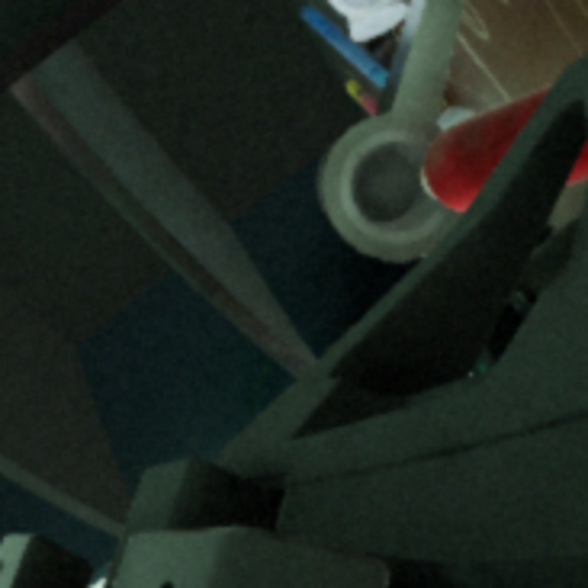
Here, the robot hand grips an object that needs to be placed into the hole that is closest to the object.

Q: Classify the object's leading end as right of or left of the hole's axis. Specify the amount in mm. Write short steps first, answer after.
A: Leading end at [438, 178], hole at [396, 187]
Gap along the axis ≈ 4.8 mm
Pushed straight in, it lands at [434, 178]
Its miss has a component of 37.4 px right
Scale that way ≈ 4.79 px/mm
Offset = 37.4 / 4.79 = 7.8 mm
Answer: 7.8 mm right

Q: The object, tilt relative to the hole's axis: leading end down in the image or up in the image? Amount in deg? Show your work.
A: Leading end at [438, 178]
10 mm back along its center line: [466, 168]
If it were straight, that would be at [446, 178]
The difference has a component of 10.5 px up in the image
At about 5.18 px/mm, that's 10.5 / 5.18 = 2.0 mm
Its rear end leans asin(2.0 / 10) = 12° that way, so its leading end points down in the image
Answer: 12 deg down

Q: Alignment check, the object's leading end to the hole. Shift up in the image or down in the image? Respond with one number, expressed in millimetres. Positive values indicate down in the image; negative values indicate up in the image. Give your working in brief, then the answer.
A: Leading end at [438, 178], hole at [396, 187]
Gap along the axis ≈ 4.8 mm
Pushed straight in, it lands at [434, 178]
Its miss has a component of 10.0 px up in the image
Scale that way ≈ 4.81 px/mm
Offset = 10.0 / 4.81 = 2.1 mm
Answer: 2.1

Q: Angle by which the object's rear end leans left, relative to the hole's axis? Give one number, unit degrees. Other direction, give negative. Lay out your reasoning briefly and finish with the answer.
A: Leading end at [438, 178]
10 mm back along its center line: [466, 168]
If it were straight, that would be at [446, 178]
The difference has a component of 20.4 px right
At about 5.12 px/mm, that's 20.4 / 5.12 = 4.0 mm
Its rear end leans asin(4.0 / 10) = 24° that way, so its leading end points left
Answer: -24
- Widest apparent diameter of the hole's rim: 92 px
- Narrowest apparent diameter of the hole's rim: 90 px
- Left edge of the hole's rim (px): [351, 185]
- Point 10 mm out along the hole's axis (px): [402, 187]
